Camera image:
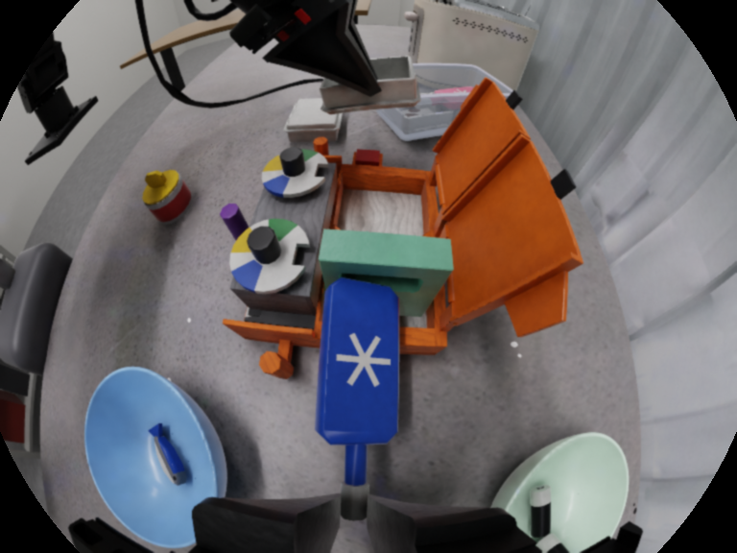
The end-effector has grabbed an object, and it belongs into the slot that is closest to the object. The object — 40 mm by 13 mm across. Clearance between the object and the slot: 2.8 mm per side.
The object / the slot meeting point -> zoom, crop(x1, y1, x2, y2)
crop(220, 223, 550, 553)
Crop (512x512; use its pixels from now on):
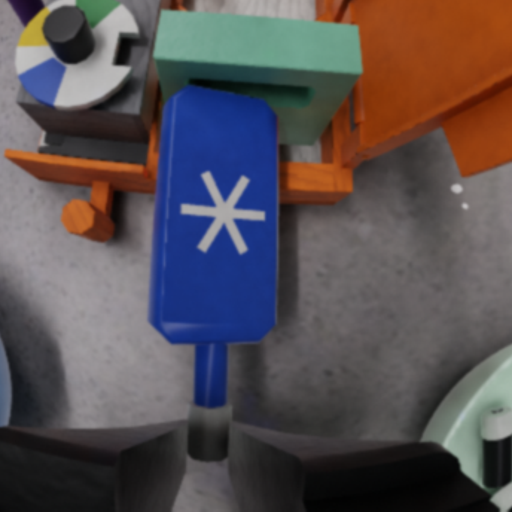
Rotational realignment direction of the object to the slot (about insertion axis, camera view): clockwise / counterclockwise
counterclockwise
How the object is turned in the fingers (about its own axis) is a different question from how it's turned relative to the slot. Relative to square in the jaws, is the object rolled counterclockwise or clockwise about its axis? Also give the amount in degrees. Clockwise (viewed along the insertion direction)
19° clockwise
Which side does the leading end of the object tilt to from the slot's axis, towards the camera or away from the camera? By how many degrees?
1° towards
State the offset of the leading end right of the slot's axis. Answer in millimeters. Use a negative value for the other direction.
-9.5
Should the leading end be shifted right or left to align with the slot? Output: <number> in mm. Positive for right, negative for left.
+9.5
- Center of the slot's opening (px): (249, 94)
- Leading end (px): (222, 96)
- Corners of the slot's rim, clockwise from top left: (183, 77), (317, 87), (307, 108), (186, 100)
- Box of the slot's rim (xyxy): [183, 77, 317, 108]
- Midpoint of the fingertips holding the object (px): (208, 428)
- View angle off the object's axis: 67°
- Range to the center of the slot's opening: 15.2 cm
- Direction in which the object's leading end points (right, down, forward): [0.03, -0.91, 0.42]
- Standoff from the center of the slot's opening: 1.3 mm
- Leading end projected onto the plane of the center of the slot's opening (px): (222, 92)
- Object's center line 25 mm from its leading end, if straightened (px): (217, 164)
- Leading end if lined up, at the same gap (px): (249, 97)
